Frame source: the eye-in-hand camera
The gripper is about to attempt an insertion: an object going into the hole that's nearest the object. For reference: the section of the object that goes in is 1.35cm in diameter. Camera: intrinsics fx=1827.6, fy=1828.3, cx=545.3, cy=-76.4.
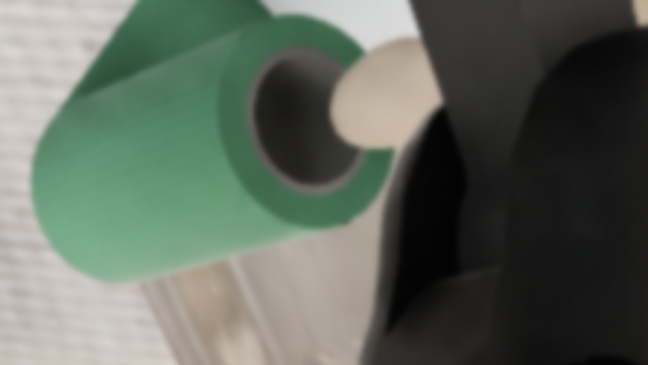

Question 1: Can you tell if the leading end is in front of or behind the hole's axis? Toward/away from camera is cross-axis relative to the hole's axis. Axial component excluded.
in front

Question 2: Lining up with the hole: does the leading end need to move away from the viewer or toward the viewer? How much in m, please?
away, 0.0017 m

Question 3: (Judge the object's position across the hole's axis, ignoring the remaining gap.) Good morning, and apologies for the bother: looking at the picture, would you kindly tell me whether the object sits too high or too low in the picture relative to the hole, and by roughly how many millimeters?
Too low, by 1.8 mm

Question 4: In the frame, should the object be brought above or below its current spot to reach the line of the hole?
Above

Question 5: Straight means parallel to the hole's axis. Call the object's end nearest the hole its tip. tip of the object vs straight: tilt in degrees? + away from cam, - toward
-12.8°

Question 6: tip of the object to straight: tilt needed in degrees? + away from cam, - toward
+12.8°

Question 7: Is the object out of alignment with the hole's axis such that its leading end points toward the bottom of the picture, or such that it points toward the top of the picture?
down

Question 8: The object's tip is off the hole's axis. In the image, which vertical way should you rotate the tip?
Up
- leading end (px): (343, 122)
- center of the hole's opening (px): (309, 120)
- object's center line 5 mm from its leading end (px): (369, 108)
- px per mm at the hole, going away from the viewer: 5.8
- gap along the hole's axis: 0.0090 m
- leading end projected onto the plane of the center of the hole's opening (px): (304, 135)
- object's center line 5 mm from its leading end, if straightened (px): (365, 114)
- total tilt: 14.7 degrees
